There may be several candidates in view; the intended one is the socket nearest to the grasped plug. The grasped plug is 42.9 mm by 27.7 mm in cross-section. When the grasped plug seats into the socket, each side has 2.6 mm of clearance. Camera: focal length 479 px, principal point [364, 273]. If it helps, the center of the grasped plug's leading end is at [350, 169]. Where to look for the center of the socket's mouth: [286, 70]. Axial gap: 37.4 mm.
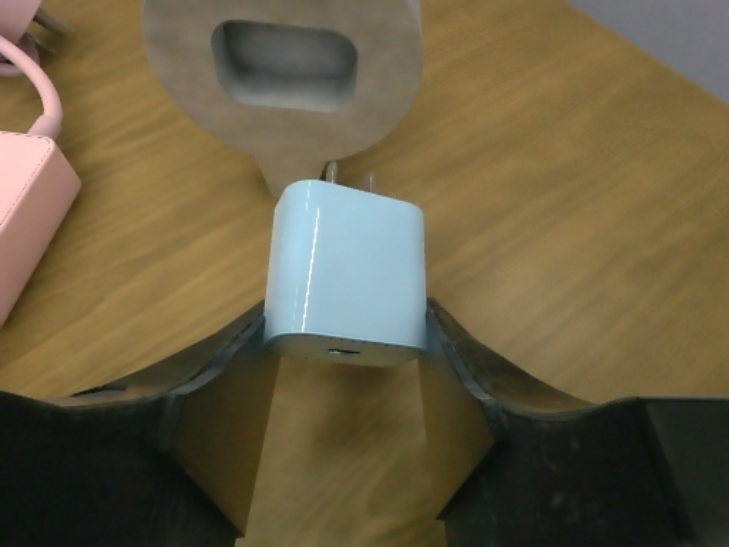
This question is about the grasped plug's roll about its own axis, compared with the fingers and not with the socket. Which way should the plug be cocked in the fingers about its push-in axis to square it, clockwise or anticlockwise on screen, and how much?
anticlockwise, 24°

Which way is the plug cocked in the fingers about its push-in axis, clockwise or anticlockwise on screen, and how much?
clockwise, 24°

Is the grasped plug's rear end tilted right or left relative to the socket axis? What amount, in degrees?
1 deg right

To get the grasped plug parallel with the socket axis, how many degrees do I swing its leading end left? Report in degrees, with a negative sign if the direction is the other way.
-1

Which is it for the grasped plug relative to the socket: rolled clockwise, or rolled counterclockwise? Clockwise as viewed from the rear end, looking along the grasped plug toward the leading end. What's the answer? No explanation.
clockwise

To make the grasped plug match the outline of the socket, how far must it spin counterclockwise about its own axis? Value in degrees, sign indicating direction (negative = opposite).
18

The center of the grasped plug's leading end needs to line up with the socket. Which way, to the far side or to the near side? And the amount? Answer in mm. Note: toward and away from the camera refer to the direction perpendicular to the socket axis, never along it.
3.6 mm to the near side

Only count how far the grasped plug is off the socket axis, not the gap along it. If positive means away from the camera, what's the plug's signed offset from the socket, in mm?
+3.6 mm

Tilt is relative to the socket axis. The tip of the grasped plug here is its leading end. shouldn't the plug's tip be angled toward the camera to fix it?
no

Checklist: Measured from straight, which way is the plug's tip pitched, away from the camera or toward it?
The tip is pitched 7° toward the camera.

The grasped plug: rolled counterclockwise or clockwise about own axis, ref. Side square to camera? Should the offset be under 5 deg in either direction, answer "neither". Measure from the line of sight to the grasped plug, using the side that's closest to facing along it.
clockwise

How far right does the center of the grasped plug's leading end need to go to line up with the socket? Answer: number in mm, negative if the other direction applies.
-24.1
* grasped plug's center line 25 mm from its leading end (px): [348, 240]
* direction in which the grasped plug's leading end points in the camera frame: [0.02, -0.92, 0.38]
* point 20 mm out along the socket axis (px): [279, 111]
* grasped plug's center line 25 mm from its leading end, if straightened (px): [347, 235]
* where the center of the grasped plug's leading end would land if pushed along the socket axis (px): [354, 89]
